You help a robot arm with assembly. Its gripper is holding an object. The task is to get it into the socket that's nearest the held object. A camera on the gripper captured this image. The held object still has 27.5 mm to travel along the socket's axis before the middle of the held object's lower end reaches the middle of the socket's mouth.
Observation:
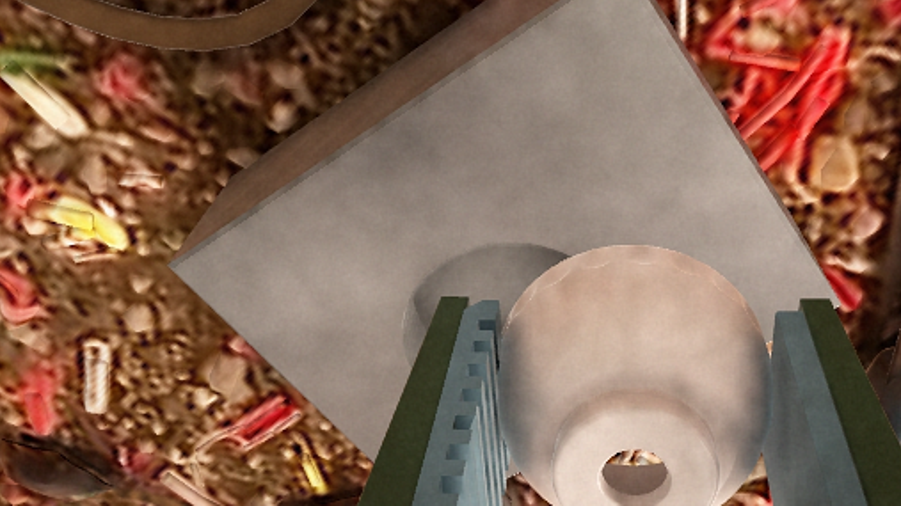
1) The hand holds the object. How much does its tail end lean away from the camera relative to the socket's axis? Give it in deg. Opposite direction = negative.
-7

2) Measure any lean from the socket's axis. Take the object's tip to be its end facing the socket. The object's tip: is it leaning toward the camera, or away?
away

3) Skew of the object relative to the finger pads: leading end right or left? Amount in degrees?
0°

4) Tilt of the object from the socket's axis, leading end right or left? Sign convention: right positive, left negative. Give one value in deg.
+5

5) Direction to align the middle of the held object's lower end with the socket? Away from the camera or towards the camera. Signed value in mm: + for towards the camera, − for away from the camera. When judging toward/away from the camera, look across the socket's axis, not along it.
-15.1

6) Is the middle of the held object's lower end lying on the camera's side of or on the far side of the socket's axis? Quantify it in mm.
Camera's side, 15.1 mm

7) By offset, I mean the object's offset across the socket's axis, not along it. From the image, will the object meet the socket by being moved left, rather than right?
Yes

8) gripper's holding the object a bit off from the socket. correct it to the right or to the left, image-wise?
to the left
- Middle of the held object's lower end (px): (630, 365)
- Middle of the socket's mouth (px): (512, 337)
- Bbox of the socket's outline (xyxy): [401, 243, 621, 421]
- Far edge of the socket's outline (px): (519, 421)
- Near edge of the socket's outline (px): (504, 242)
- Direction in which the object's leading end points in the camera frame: [0.08, -0.34, 0.94]
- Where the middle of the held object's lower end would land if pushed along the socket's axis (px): (613, 255)
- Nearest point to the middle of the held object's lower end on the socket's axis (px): (507, 457)
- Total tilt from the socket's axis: 9°
